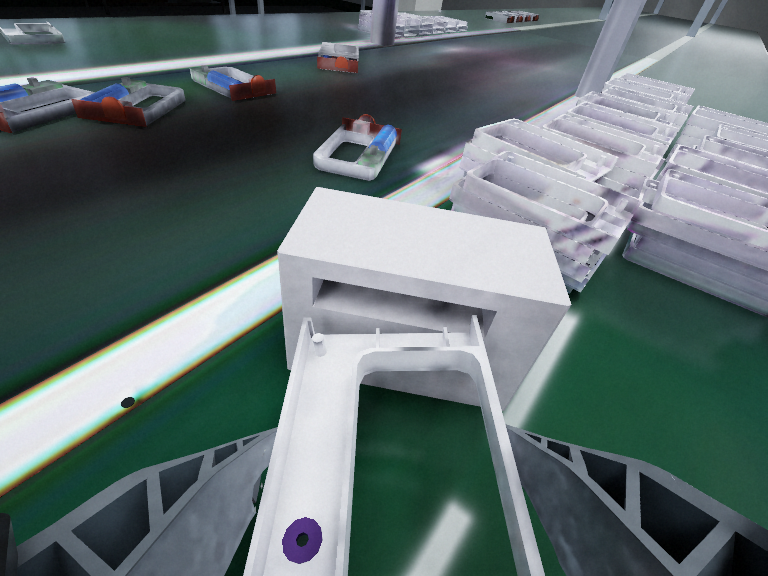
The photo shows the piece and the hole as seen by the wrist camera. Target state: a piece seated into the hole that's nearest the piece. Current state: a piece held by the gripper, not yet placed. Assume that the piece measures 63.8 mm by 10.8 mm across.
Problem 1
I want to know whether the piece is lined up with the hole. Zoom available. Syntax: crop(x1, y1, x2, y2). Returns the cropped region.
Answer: crop(130, 146, 560, 576)
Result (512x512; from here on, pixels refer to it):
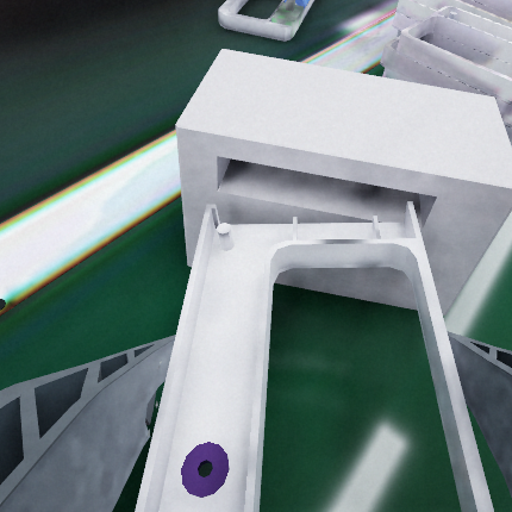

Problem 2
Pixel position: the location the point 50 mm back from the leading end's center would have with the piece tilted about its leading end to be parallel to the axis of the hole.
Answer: (281, 369)

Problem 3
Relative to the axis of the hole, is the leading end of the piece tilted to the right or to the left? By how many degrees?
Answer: Left, 8°

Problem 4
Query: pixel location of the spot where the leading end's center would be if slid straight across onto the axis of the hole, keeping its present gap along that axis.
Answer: (320, 205)

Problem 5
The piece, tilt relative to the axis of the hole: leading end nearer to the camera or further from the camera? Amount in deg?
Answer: Further, 1°

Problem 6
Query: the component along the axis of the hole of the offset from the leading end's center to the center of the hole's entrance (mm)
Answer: 5.0 mm

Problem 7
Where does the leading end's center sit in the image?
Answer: (309, 214)

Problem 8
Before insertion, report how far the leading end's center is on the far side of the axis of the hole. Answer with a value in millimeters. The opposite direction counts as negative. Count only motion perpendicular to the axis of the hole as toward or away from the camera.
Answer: +5.2

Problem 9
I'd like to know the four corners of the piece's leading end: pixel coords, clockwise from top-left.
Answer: (206, 204), (412, 201), (408, 225), (211, 227)

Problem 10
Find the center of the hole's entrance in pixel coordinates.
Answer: (322, 194)

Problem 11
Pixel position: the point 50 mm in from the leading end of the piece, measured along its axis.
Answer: (311, 370)

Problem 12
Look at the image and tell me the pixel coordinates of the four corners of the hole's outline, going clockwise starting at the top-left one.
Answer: (217, 156), (437, 196), (422, 229), (217, 191)

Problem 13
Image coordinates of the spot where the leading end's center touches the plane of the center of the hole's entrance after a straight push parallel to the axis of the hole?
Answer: (311, 203)

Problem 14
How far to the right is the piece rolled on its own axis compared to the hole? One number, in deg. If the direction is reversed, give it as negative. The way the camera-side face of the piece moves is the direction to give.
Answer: -8

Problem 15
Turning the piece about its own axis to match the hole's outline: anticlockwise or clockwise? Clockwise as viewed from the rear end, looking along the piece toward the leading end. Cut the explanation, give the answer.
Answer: Clockwise

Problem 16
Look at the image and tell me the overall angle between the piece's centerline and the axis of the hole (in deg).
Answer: 8°
